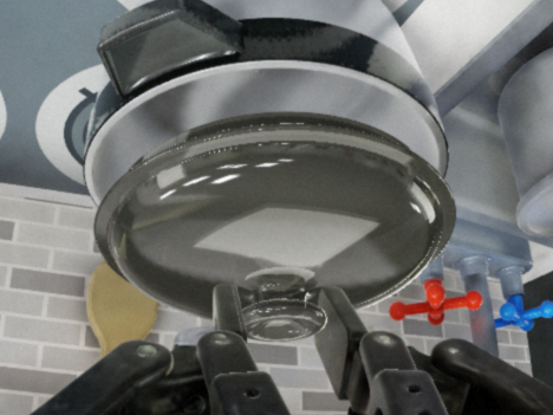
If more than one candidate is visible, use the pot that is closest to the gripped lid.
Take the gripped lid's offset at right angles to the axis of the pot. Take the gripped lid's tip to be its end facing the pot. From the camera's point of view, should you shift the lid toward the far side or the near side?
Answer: The near side
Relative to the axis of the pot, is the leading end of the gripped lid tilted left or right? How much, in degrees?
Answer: Left, 0.5 degrees
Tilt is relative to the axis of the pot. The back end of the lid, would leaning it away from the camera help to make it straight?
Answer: Yes
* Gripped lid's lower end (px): (274, 222)
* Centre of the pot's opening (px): (267, 190)
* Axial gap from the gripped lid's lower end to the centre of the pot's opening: 8.1 mm
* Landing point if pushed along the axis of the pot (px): (273, 202)
